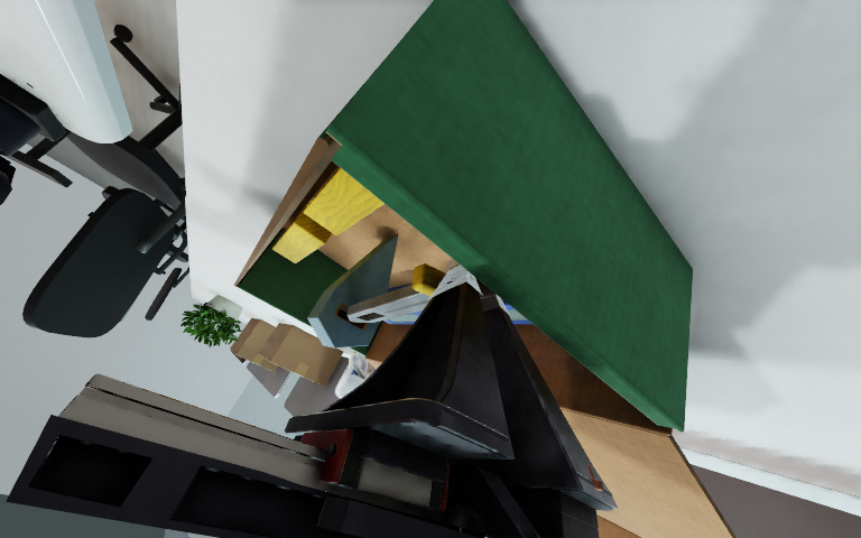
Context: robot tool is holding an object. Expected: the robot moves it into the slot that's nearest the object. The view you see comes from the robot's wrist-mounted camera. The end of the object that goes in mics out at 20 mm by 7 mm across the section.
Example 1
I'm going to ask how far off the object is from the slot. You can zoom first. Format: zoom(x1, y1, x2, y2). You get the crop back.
zoom(290, 260, 420, 390)
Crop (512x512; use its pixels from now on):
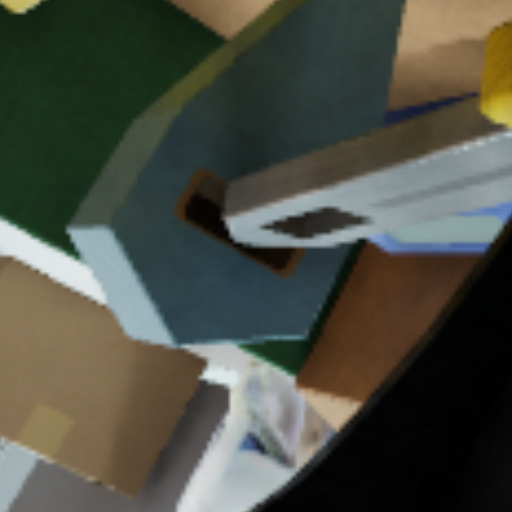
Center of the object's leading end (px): (245, 223)
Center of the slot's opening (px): (244, 224)
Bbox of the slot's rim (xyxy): [180, 173, 304, 273]
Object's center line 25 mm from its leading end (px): (324, 200)
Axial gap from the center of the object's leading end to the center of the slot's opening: 1.8 mm
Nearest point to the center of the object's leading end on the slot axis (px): (248, 223)
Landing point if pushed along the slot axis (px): (241, 223)

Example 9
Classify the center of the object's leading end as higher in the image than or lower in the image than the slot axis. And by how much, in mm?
0.0 mm

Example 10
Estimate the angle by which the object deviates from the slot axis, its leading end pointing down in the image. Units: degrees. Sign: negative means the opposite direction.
7

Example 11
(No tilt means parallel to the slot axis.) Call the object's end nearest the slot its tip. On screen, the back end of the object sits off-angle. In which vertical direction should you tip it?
Down

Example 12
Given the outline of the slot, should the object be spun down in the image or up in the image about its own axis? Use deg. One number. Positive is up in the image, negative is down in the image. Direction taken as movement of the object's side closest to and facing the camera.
15

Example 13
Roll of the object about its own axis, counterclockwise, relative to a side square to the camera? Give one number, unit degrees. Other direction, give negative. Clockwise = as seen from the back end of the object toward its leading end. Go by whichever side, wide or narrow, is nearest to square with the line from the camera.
-29

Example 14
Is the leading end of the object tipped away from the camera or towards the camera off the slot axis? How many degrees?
9° towards

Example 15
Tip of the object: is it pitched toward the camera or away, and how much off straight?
Toward, 9°
